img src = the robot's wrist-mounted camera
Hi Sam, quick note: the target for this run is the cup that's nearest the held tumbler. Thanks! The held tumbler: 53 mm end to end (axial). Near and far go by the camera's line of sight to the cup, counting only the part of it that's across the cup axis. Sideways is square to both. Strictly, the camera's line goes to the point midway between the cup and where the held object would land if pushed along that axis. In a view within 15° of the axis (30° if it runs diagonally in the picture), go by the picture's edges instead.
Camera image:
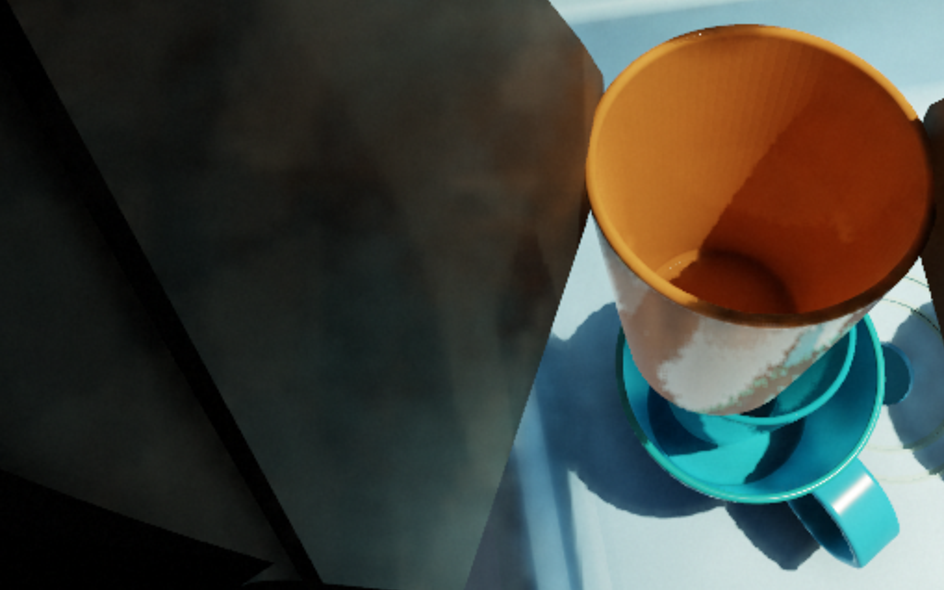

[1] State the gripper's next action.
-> Swing the held tumbler's tail end 3° right and 3° towards the camera, pivoting on its leading end. Shift the held tumbler 6.3 mm right and 13.4 mm away from the camera. Then guide it straight in.
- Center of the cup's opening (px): (757, 323)
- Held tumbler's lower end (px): (715, 330)
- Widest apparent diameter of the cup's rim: 190 px
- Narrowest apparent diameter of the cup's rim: 174 px
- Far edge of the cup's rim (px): (792, 246)
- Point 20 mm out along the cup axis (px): (775, 288)
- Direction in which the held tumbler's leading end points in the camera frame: [-0.07, 0.47, 0.88]
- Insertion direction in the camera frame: [-0.08, 0.40, 0.91]
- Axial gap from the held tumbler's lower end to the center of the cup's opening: 23.6 mm
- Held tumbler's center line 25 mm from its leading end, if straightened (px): (737, 276)
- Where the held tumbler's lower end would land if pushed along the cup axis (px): (701, 366)
